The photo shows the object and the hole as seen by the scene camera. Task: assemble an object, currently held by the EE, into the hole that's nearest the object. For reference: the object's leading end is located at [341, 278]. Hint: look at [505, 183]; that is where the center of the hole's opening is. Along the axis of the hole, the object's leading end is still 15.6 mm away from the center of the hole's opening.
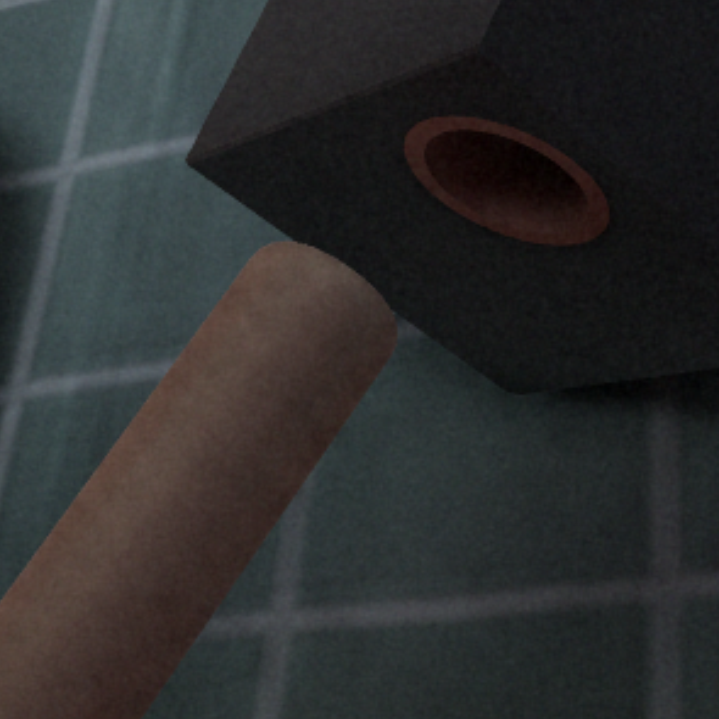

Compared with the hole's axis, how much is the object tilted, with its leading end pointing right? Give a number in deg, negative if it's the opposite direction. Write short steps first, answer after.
Leading end at [341, 278]
30 mm back along its center line: [150, 548]
If it were straight, that would be at [205, 570]
The difference has a component of 60.9 px left
At about 11.6 px/mm, that's 60.9 / 11.6 = 5.2 mm
Its rear end leans asin(5.2 / 30) = 10° that way, so its leading end points right
Answer: 10
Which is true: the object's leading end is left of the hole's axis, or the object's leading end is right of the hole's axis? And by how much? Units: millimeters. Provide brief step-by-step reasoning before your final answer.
Leading end at [341, 278], hole at [505, 183]
Gap along the axis ≈ 15.6 mm
Pushed straight in, it lands at [404, 141]
Its miss has a component of 109.2 px left
Scale that way ≈ 10.51 px/mm
Offset = 109.2 / 10.51 = 10.4 mm
Answer: 10.4 mm left
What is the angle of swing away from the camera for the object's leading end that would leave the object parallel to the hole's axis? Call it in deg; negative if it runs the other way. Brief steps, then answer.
If it were straight, the object would be seen about 67° from end-on
It's seen about 75° from end-on
Its rear end leans 75 - 67 = 8° away from the camera, so its leading end points towards the camera
Answer: 8
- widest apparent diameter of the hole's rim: 176 px
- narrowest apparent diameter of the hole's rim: 82 px
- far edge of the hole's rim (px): [487, 218]
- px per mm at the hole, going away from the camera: 4.9
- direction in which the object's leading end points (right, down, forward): [0.53, -0.80, 0.27]
